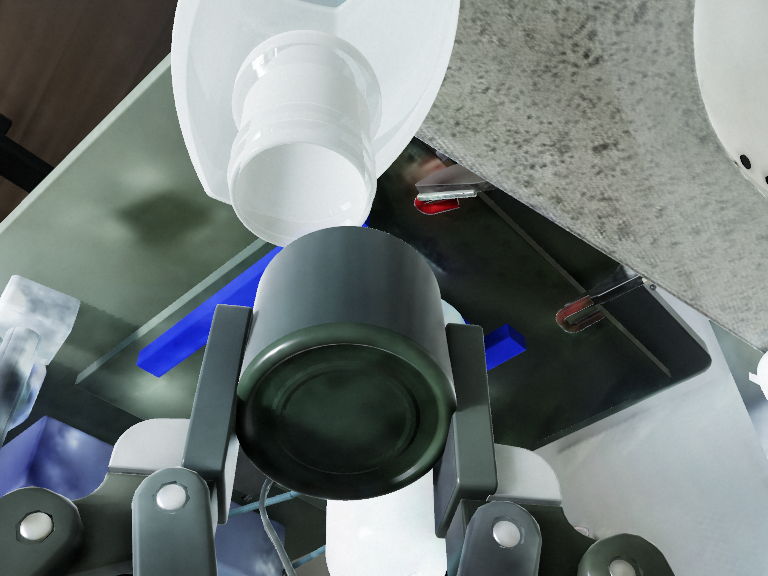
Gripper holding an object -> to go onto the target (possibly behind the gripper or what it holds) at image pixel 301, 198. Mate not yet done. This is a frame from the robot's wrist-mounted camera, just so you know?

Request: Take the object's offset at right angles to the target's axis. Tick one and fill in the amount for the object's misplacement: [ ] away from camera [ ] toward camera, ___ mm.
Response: Away from camera, 8.6 mm
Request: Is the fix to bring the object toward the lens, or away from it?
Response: Toward the lens, 8.6 mm.
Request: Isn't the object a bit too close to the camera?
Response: No
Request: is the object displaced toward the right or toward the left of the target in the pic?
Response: toward the right
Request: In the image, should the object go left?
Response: Yes
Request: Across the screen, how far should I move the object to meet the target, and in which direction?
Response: 12.2 mm to the left
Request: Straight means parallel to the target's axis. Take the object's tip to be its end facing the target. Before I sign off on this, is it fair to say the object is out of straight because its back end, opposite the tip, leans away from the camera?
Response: No
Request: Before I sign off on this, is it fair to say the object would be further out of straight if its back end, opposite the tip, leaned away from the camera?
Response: No
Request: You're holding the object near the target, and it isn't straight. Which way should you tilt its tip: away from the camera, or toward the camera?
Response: toward
